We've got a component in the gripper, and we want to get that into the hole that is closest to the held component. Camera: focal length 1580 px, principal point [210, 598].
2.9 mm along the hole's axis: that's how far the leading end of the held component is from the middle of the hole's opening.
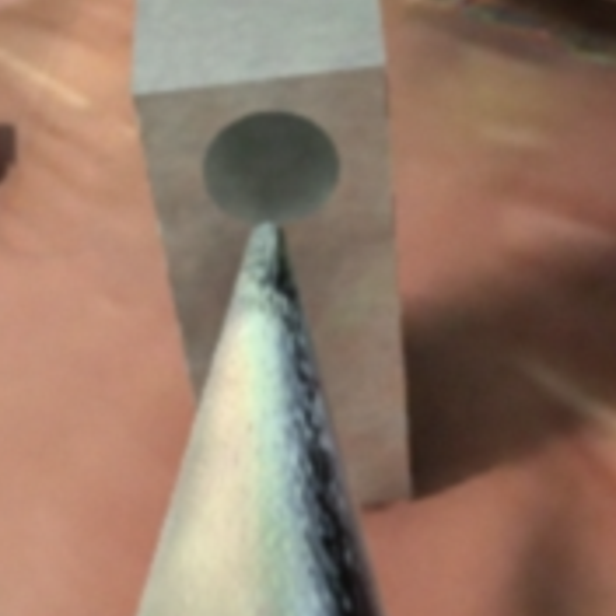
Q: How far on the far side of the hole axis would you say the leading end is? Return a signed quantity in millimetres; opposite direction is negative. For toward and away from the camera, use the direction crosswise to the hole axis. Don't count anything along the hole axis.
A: 5
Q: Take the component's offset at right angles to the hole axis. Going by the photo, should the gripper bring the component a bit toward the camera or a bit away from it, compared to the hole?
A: A bit toward the camera, 5 mm.
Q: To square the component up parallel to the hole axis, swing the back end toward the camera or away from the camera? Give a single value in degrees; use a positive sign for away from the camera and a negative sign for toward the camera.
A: -12
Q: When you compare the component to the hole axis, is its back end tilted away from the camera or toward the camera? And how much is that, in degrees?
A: Away, 12 degrees
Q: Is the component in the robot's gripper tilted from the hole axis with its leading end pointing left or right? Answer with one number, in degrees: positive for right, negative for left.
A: 2
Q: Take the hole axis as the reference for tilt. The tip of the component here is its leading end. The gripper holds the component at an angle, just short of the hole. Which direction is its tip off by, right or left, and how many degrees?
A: Right, 2 degrees
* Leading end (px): [268, 222]
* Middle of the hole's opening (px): [271, 170]
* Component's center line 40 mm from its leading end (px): [264, 512]
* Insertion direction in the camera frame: [0.00, -0.78, 0.63]
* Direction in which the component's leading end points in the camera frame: [0.03, -0.89, 0.45]
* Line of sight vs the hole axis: 36 degrees
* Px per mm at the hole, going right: 8.5
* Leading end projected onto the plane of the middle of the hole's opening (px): [268, 206]
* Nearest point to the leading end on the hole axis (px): [271, 186]
